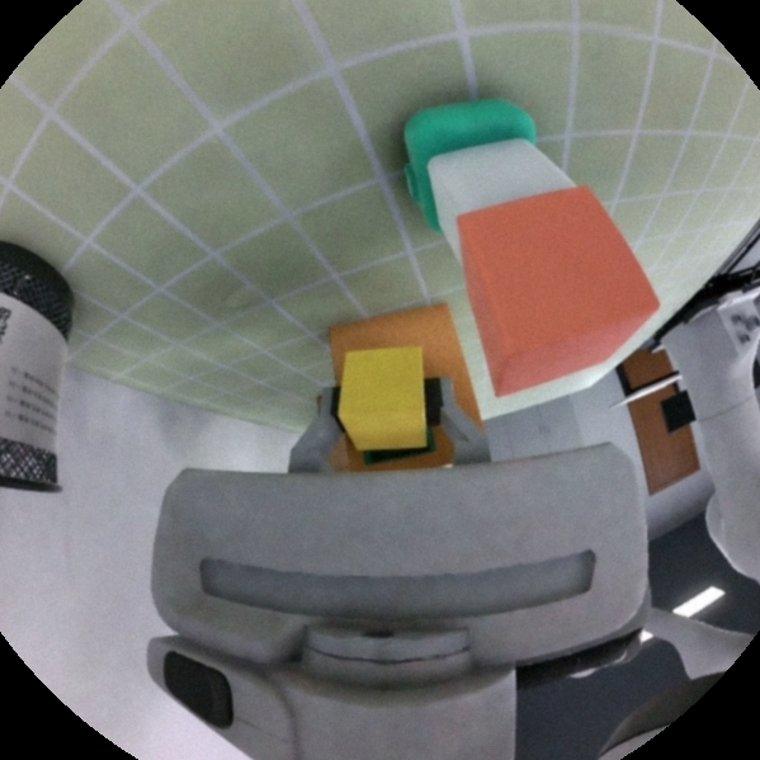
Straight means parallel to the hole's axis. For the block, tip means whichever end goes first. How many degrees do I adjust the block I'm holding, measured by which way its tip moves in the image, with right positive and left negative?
-3°
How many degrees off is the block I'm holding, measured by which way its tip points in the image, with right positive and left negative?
3°
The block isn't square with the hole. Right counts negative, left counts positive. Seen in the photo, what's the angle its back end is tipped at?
3°
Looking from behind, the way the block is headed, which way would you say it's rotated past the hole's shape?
Clockwise.
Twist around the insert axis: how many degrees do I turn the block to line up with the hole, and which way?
10°, counterclockwise
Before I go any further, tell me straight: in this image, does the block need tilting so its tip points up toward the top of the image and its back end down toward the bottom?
Yes
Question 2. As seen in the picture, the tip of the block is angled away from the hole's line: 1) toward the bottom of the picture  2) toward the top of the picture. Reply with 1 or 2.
1
